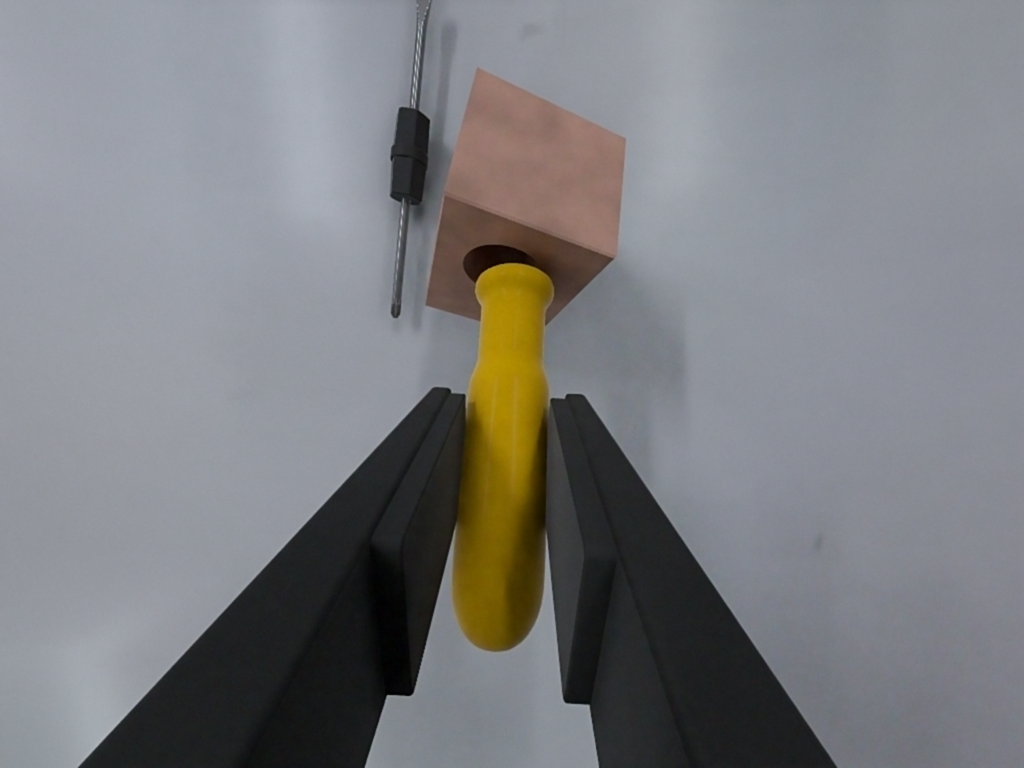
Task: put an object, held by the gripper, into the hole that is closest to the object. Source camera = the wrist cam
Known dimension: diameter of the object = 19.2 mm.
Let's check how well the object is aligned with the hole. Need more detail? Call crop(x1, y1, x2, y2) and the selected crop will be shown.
crop(260, 110, 780, 630)
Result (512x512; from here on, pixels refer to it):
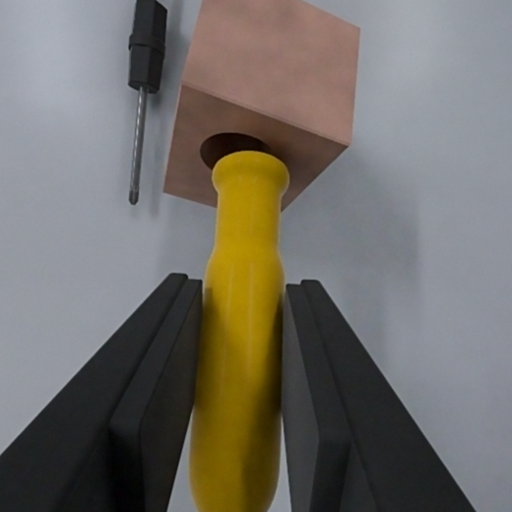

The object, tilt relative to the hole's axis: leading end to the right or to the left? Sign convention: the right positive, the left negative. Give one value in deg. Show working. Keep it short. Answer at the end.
Leading end at [251, 172]
50 mm back along its center line: [239, 379]
If it were straight, that would be at [214, 377]
The difference has a component of 24.0 px to the right
At about 4.77 px/mm, that's 24.0 / 4.77 = 5.0 mm
Its rear end leans asin(5.0 / 50) = 6° that way, so its leading end points to the left
=> -6

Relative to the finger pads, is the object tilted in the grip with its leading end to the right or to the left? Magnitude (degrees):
0 deg

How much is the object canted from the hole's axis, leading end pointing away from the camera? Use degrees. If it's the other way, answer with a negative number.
1
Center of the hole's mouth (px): [239, 159]
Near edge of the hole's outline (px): [242, 133]
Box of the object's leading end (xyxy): [213, 147, 289, 191]
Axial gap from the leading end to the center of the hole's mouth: 3.6 mm
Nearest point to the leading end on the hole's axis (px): [236, 171]
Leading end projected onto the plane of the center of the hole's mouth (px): [253, 160]
